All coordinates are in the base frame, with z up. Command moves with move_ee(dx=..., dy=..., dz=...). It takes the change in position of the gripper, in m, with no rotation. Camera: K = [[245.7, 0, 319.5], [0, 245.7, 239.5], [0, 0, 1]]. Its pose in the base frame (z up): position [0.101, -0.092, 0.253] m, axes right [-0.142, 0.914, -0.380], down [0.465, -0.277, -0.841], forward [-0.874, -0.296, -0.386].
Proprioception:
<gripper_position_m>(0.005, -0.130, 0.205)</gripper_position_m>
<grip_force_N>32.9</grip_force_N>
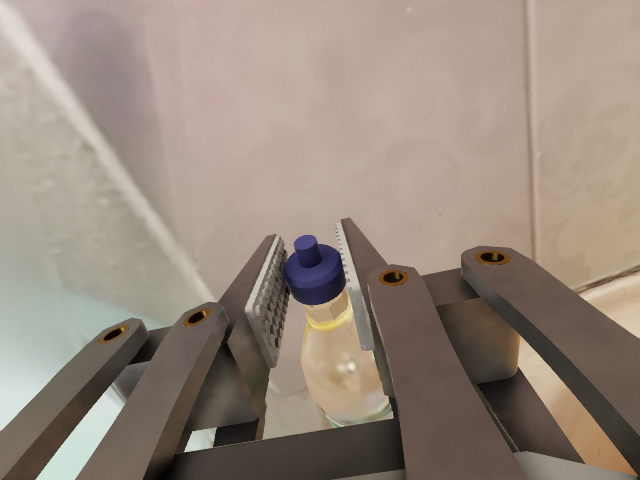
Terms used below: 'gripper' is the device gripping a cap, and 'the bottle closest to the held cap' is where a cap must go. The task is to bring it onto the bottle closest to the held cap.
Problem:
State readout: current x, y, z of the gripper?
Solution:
(0.005, -0.130, 0.205)

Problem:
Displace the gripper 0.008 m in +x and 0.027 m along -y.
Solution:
move_ee(dx=0.008, dy=-0.027, dz=0.000)
